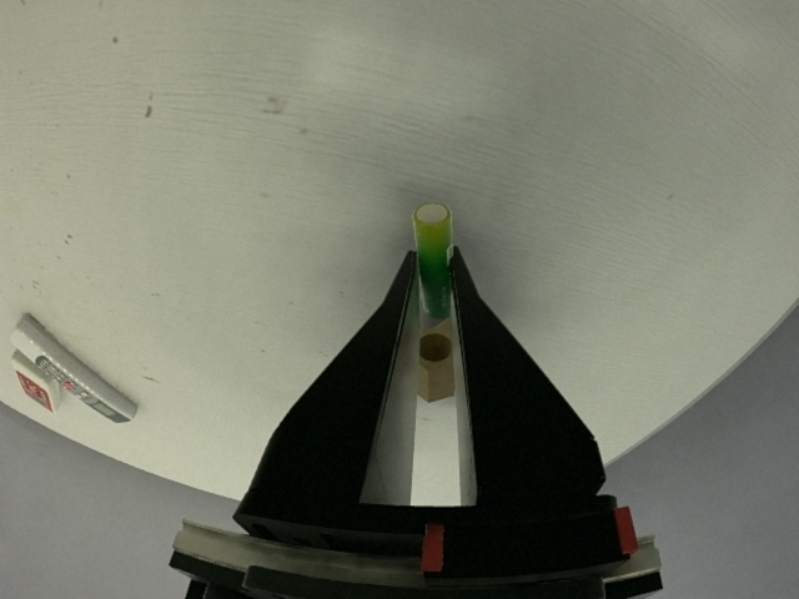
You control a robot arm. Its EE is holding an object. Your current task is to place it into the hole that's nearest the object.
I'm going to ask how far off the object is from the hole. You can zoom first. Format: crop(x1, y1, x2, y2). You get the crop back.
crop(320, 190, 510, 380)
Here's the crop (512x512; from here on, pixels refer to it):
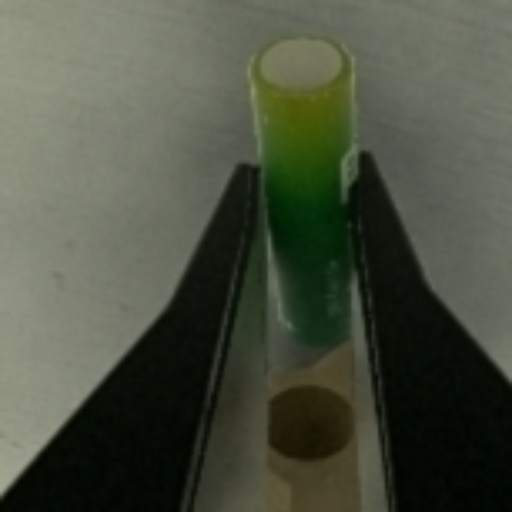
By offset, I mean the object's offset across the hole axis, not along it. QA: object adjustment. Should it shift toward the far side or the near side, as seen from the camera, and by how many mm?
Far side, 1.5 mm
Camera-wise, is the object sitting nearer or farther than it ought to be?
nearer
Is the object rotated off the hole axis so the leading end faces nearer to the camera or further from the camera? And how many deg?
9° further
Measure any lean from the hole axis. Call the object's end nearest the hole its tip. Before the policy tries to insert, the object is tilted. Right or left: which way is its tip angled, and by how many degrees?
Right, 3 degrees
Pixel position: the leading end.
(319, 321)
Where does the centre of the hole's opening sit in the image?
(308, 422)
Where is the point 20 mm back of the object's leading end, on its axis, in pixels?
(313, 223)
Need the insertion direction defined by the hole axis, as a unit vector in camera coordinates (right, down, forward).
[0.06, 0.71, 0.70]
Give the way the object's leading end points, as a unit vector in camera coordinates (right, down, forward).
[0.12, 0.59, 0.80]
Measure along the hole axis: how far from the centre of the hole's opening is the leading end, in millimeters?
23.3 mm
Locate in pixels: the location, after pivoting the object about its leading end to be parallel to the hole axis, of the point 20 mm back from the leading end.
(320, 203)
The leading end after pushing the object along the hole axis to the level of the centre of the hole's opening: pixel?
(317, 430)
